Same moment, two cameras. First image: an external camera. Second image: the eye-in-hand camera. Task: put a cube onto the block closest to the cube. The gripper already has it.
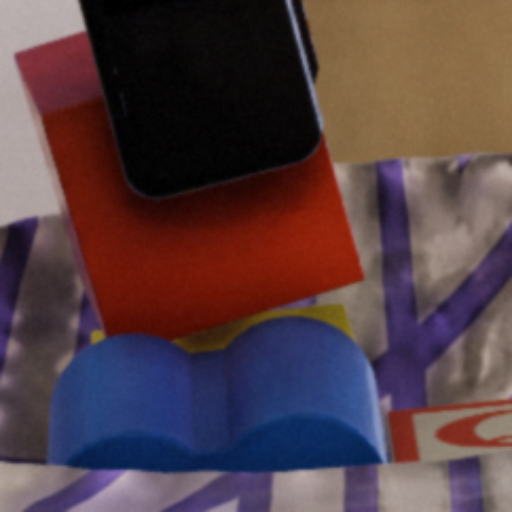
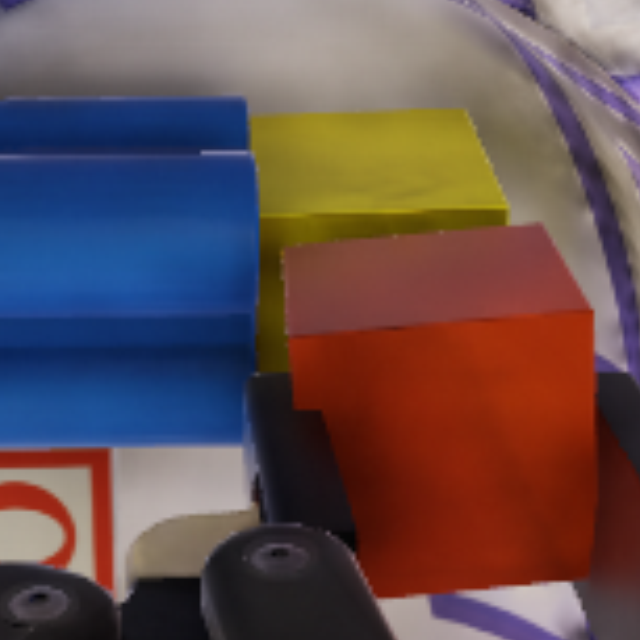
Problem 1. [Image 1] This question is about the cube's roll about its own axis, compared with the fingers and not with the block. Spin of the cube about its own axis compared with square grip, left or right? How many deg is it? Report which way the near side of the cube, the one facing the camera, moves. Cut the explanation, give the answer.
right, 6.9°
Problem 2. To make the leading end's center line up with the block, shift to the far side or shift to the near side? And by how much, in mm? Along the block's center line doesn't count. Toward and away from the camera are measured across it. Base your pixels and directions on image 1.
near side, 4 mm
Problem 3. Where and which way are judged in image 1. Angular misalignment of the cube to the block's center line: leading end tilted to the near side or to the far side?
far side
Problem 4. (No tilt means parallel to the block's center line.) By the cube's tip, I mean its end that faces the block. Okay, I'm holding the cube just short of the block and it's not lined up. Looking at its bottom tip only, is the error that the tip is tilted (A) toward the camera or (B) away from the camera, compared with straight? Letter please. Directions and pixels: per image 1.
B
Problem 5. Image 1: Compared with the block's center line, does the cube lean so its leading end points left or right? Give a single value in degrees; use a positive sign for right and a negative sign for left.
+10.0
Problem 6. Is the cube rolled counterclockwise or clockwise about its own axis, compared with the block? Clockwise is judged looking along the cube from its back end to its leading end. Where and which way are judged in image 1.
counterclockwise
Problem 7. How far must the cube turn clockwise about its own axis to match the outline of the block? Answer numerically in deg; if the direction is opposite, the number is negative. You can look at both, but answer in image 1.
+4.4
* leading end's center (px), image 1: (222, 284)
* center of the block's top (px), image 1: (224, 347)
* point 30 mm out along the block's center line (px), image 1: (196, 83)
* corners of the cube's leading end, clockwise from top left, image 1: (83, 287), (326, 211), (366, 280), (114, 359)
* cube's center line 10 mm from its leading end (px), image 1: (197, 201)
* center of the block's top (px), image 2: (380, 324)
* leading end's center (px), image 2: (421, 355)
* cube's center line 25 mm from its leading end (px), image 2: (446, 448)
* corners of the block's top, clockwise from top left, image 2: (251, 215), (512, 206), (497, 424), (255, 436)
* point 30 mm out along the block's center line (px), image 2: (416, 476)
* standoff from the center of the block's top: 6 mm
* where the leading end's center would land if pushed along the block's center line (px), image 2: (414, 328)
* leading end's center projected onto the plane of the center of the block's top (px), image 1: (227, 337)
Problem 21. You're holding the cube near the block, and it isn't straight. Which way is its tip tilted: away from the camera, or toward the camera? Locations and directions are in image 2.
away
